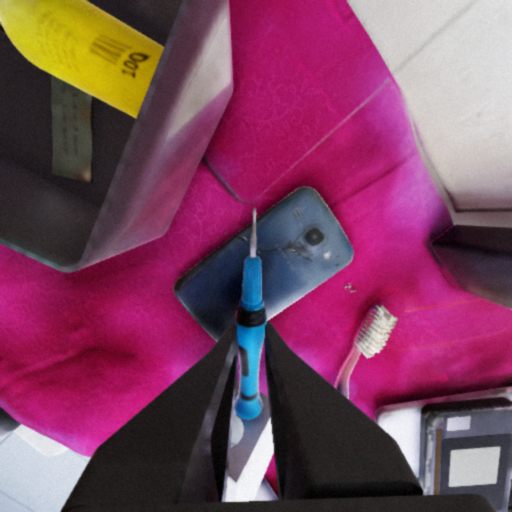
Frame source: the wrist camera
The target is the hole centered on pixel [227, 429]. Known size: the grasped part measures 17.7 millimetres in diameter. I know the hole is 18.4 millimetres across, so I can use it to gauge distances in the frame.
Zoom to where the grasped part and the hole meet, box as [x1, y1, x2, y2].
[140, 250, 350, 460]
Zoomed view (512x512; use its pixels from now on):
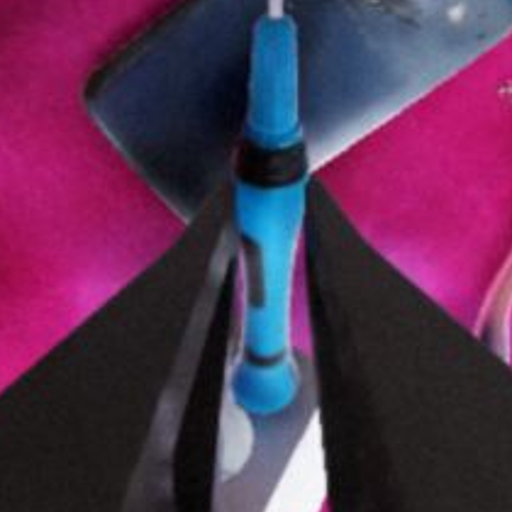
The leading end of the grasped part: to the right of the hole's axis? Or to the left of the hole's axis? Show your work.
Leading end at (264,379), hole at (213,438)
Gap along the axis ≈ 4.4 mm
Pushed straight in, it lands at (264,393)
Its miss has a component of 50.1 px to the right
Scale that way ≈ 4.07 px/mm
Offset = 50.1 / 4.07 = 12.3 mm
=> right
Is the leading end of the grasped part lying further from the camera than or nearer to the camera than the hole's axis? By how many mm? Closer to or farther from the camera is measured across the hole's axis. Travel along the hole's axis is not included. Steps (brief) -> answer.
Leading end at (264,379), hole at (213,438)
Gap along the axis ≈ 4.4 mm
Pushed straight in, it lands at (264,393)
Its miss has a component of 42.1 px further from the camera
Scale that way ≈ 4.16 px/mm
Offset = 42.1 / 4.16 = 10.1 mm
=> further, 10.1 mm
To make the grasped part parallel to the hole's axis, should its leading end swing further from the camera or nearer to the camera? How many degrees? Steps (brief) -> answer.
Leading end at (264,379)
50 mm back along its center line: (269,214)
If it were straight, that would be at (267,206)
The difference has a component of 7.8 px nearer to the camera
At about 2.68 px/mm, that's 7.8 / 2.68 = 2.9 mm
Its rear end leans asin(2.9 / 50) = 3° that way, so its leading end points further from the camera
=> nearer, 3°
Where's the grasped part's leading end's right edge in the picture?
(298,377)
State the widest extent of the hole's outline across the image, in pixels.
87 px
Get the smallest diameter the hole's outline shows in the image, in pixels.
76 px
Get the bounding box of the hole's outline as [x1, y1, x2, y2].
[173, 399, 252, 484]
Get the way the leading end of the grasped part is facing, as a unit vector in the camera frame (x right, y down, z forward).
[-0.03, 0.96, 0.28]
